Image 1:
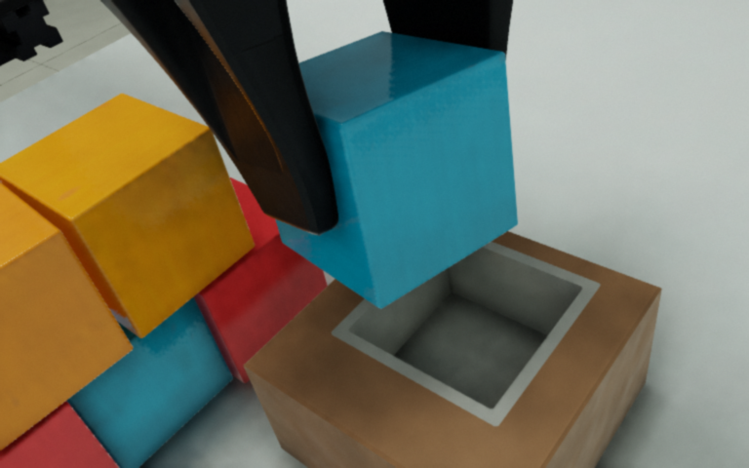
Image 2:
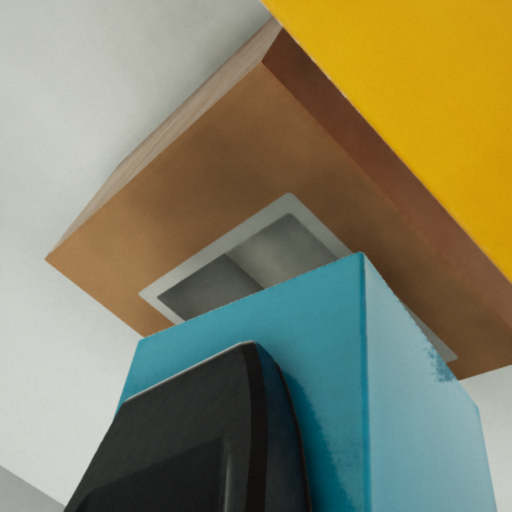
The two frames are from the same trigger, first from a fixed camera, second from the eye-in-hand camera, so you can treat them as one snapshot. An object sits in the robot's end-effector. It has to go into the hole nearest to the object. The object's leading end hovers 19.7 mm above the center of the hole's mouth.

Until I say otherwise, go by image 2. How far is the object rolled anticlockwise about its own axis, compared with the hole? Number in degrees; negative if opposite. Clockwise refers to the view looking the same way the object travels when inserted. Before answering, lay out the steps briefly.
Across its leading end, its midline runs from (213, 403) to (427, 336)
Matched to the hole, that would run from (228, 414) to (412, 321)
So it's rolled about 12° clockwise
So: -12

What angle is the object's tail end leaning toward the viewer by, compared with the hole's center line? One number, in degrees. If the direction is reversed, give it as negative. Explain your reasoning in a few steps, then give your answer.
If it were straight, the object would be seen about 55° from end-on
It's seen about 54° from end-on
Its tail end leans 55 - 54 = 1° toward the viewer, so its leading end points away from the viewer
So: 1

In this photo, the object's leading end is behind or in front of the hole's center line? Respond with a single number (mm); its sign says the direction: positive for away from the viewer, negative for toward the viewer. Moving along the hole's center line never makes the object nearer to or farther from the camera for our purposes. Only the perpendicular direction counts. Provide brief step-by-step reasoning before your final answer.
Image 2: leading end at (310, 373), hole at (288, 323)
Image 1: leading end at (396, 234), hole at (464, 308)
Let g be the gap along the axis, d the offset away from image 2's camera, and s the offset to the right in image 2
s ≈ 6.2 mm
In image 2 it looks 6.2 mm out along the axis: 0.77 g + 0.63 d - 0.02 s = 6.2
In image 1 it looks -13.8 mm across the axis (right is positive): 1.0 d + 0.04 s = -13.8
Solving: g = 19.7 mm, d = -14.0 mm
So: -14.0

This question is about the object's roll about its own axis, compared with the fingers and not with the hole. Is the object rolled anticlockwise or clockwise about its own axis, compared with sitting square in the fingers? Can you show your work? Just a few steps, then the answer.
Across its leading end, its midline runs from (213, 403) to (427, 336)
Square in the fingers, that would run from (215, 405) to (425, 333)
So it's rolled about 2° clockwise
So: clockwise
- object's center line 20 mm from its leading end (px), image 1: (381, 156)
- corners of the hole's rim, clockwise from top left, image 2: (155, 297), (289, 211), (436, 353), (287, 405)
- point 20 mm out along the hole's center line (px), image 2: (260, 408)
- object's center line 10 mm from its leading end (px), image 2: (307, 429)
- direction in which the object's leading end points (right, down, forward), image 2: [0.11, -0.68, 0.73]
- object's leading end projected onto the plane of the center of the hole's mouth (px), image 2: (333, 286)
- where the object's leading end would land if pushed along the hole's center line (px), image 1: (407, 293)

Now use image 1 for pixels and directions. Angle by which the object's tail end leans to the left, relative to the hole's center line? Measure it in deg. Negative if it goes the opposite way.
1
